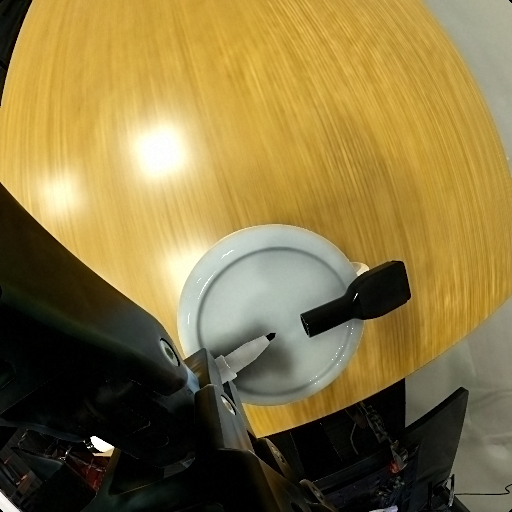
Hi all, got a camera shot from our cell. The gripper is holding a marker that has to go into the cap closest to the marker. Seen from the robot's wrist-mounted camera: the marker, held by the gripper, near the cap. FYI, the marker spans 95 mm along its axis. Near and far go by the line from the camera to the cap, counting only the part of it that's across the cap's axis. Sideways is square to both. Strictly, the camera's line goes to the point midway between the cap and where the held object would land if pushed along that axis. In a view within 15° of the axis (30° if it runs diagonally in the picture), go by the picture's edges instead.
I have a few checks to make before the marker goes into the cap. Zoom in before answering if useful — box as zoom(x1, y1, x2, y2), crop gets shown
zoom(190, 270, 320, 400)
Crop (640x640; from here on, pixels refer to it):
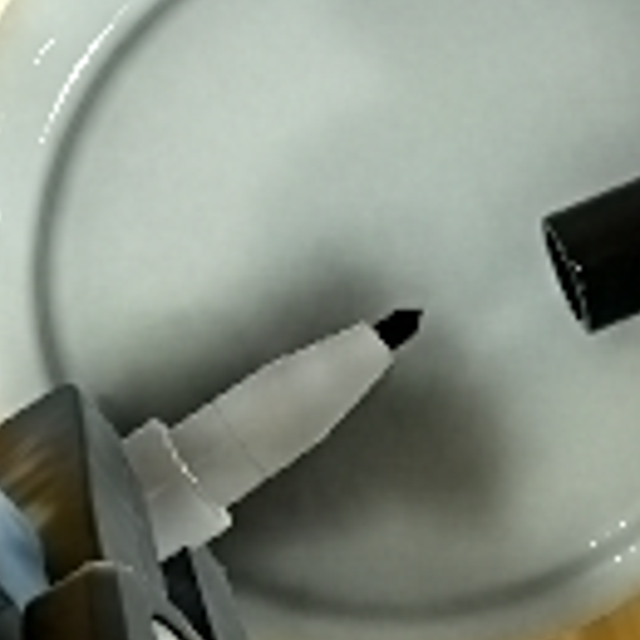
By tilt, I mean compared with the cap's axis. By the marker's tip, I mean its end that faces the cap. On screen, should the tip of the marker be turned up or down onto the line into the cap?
down
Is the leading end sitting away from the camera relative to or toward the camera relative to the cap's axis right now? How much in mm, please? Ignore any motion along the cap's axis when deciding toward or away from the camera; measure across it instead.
Hard to tell from this view: somewhere between 7 mm toward and 4 mm away. A closer look or another angle would help.
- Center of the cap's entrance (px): (564, 276)
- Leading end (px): (422, 309)
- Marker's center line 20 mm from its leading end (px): (205, 463)
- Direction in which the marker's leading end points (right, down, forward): [0.81, -0.54, 0.23]
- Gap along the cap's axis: 11 mm
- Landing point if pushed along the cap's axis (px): (556, 256)
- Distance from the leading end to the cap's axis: 2 mm
